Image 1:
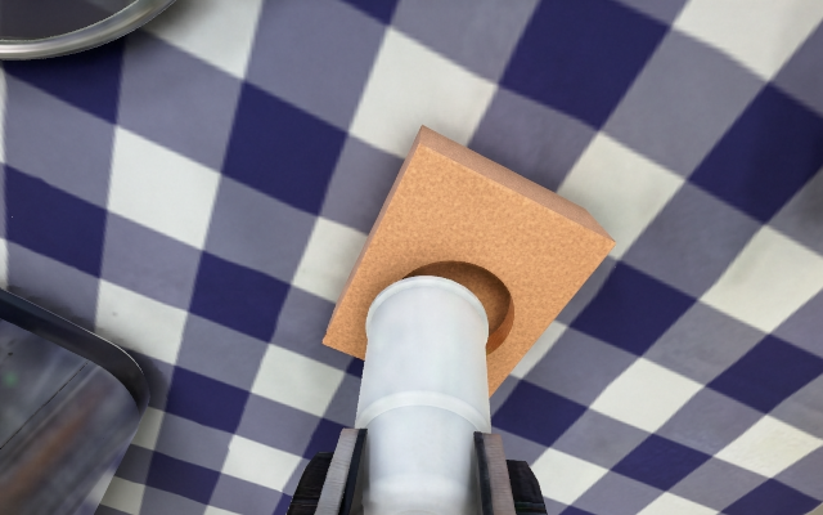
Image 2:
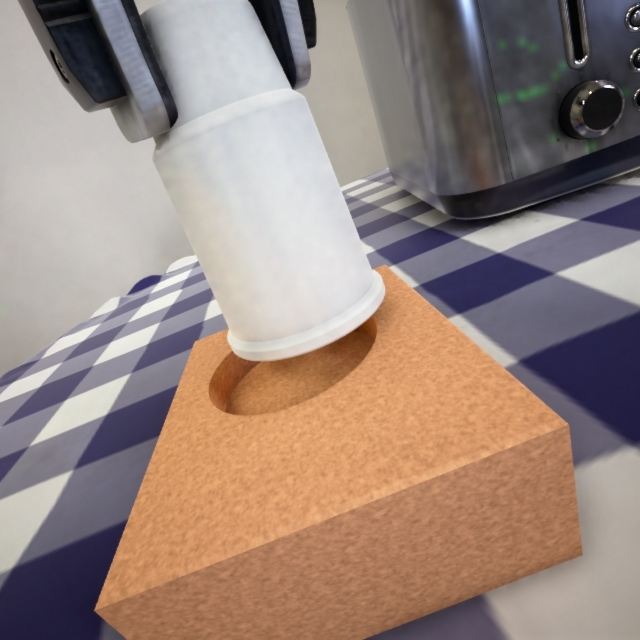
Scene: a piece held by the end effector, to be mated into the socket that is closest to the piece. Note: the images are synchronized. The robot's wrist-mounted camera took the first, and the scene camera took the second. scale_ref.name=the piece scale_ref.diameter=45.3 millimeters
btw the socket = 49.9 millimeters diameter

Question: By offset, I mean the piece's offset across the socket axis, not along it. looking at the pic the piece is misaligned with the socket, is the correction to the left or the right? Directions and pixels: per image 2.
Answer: to the left
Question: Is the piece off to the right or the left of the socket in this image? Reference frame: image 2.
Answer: The right
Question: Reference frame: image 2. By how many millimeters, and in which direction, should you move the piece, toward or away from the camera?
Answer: 2.6 mm toward the camera
